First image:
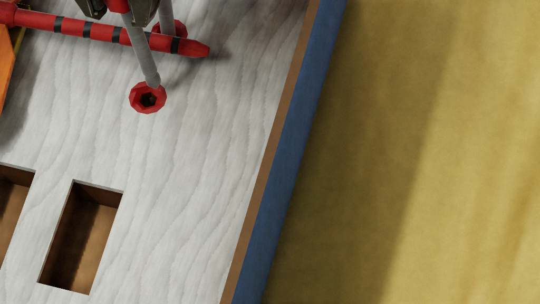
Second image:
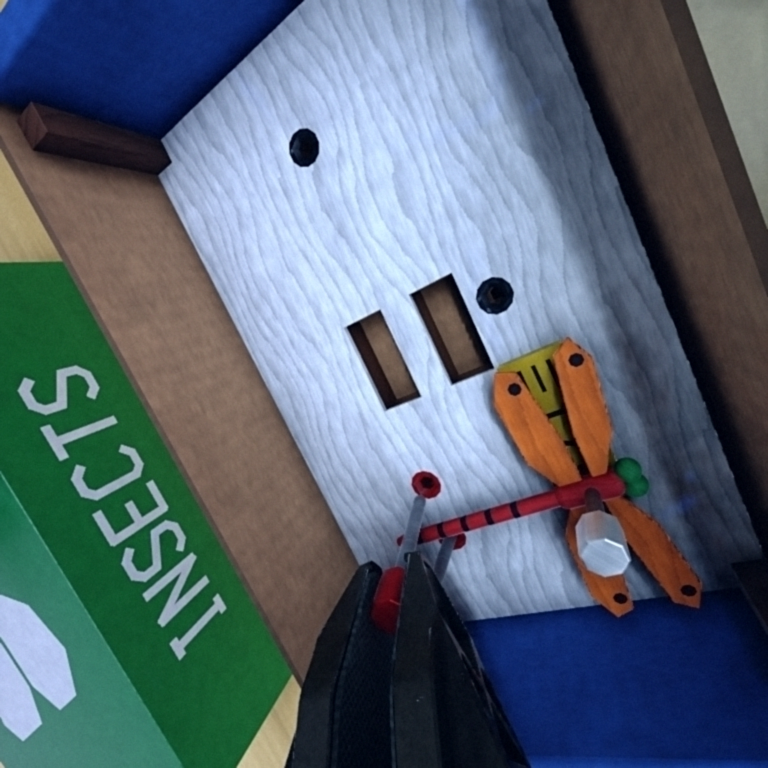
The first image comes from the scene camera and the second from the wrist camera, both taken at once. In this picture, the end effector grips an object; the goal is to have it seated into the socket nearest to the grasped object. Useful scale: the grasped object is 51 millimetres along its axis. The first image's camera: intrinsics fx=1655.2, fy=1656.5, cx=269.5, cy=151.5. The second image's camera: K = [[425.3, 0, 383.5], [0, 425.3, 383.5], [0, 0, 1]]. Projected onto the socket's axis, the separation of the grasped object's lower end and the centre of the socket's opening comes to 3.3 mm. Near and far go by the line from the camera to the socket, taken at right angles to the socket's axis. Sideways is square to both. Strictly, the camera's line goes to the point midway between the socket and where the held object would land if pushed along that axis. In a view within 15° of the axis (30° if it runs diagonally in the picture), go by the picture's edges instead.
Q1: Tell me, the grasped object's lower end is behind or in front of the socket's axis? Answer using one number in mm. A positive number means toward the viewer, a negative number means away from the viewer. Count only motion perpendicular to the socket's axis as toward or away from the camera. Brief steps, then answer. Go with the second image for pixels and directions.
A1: The second image: leading end at (421, 496), socket at (426, 484)
The first image: leading end at (155, 86), socket at (147, 97)
Let g be the gap along the axis, d the offset away from the second image's camera, and s the offset to the right in the second image
s ≈ 0.2 mm
In the second image it looks 4.1 mm out along the axis: 0.54 g + 0.84 d = 4.1
In the first image it looks 2.6 mm across the axis (right is positive): 0.96 d - 0.26 s = 2.6
Solving: g = 3.3 mm, d = 2.8 mm
=> -2.8

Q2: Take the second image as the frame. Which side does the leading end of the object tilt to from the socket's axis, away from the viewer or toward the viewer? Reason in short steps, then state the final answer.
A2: Leading end at (421, 496)
50 mm back along its center line: (391, 614)
If it were straight, that would be at (361, 613)
The difference has a component of 13.2 px toward the viewer
At about 3.32 px/mm, that's 13.2 / 3.32 = 4.0 mm
Its tail end leans asin(4.0 / 50) = 5° that way, so its leading end points away from the viewer
=> away

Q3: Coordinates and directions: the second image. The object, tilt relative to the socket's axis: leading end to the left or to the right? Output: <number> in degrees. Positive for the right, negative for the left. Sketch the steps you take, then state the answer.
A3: Leading end at (421, 496)
50 mm back along its center line: (391, 614)
If it were straight, that would be at (361, 613)
The difference has a component of 27.5 px to the right
At about 4.73 px/mm, that's 27.5 / 4.73 = 5.8 mm
Its tail end leans asin(5.8 / 50) = 7° that way, so its leading end points to the left
=> -7
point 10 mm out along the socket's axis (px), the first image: (144, 79)
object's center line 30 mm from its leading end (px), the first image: (132, 22)
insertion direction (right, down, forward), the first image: [0.02, 0.44, 0.90]
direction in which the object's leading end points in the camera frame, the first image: [0.14, 0.50, 0.85]
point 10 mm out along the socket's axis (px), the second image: (417, 500)
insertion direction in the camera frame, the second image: [0.34, -0.28, 0.90]
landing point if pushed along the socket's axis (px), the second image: (423, 491)
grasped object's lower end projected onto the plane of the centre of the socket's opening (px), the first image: (156, 92)
